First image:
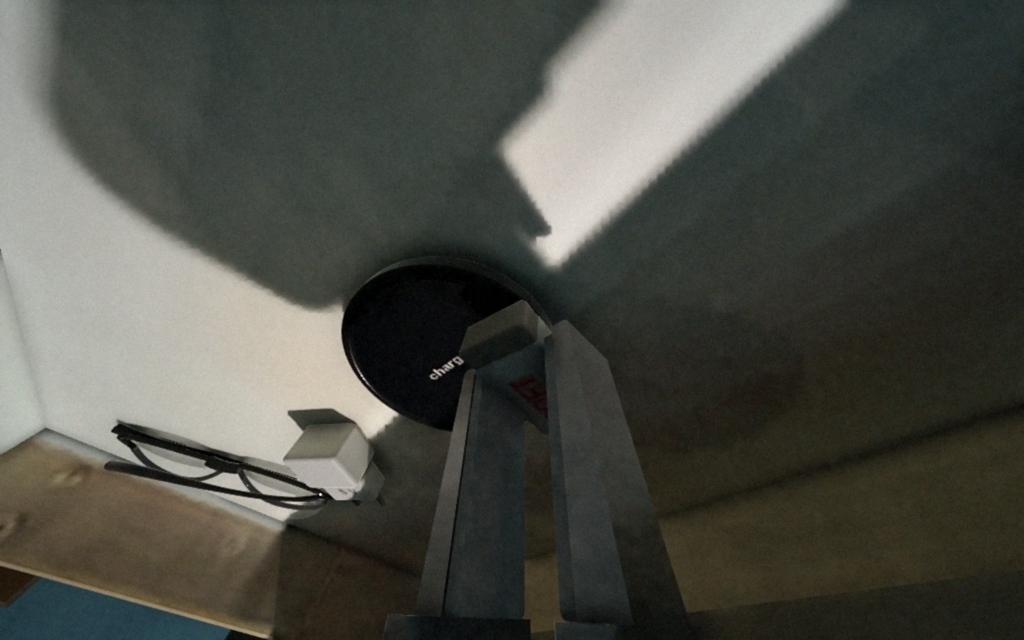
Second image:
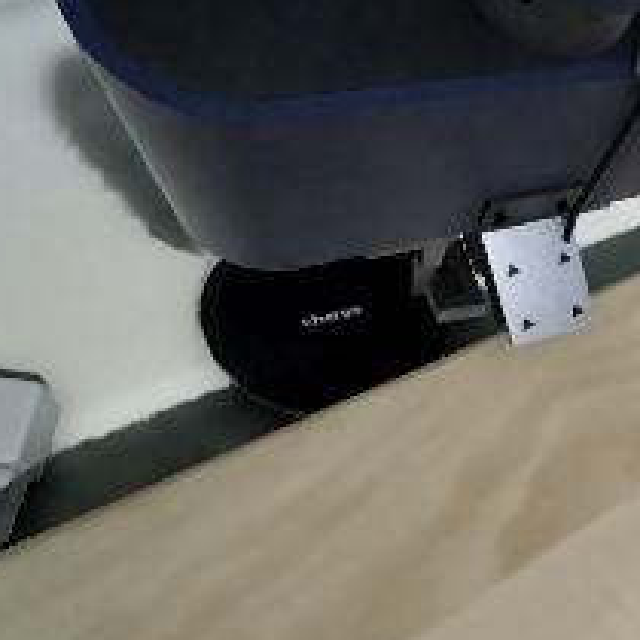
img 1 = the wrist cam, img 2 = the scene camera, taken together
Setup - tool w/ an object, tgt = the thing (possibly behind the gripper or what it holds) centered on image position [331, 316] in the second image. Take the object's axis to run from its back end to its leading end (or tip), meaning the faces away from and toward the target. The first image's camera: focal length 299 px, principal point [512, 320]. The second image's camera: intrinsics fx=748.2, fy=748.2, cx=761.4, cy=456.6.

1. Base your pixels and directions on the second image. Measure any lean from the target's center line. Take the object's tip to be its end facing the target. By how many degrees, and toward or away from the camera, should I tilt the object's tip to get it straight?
3 degrees, toward the camera.
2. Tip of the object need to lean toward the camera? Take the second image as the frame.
Yes
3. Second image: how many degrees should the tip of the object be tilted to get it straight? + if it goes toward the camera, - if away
+3°
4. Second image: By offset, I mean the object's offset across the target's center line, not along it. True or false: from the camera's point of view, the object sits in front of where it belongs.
False
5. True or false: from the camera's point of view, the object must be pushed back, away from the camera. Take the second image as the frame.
False
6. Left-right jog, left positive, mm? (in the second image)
39.7 mm
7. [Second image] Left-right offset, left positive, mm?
-39.7 mm
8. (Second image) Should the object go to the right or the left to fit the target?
It should go to the left.
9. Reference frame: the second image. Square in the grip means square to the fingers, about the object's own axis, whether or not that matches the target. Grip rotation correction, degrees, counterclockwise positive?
+3°
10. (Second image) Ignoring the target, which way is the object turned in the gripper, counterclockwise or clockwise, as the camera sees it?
It's turned clockwise in the gripper.
